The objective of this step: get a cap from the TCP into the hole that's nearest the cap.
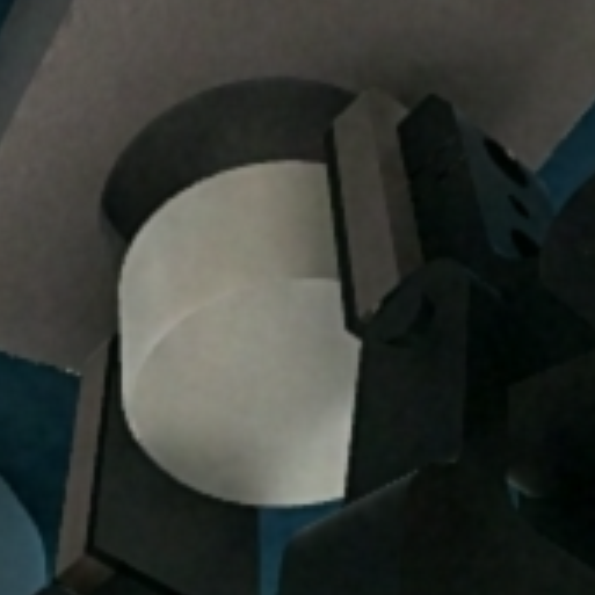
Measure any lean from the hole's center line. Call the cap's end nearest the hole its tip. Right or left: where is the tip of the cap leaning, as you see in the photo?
right
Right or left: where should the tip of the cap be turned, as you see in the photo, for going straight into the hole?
left
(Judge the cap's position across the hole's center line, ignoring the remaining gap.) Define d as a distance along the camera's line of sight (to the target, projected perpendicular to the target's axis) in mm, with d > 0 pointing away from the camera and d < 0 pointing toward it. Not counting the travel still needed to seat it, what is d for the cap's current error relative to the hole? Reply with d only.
2.1
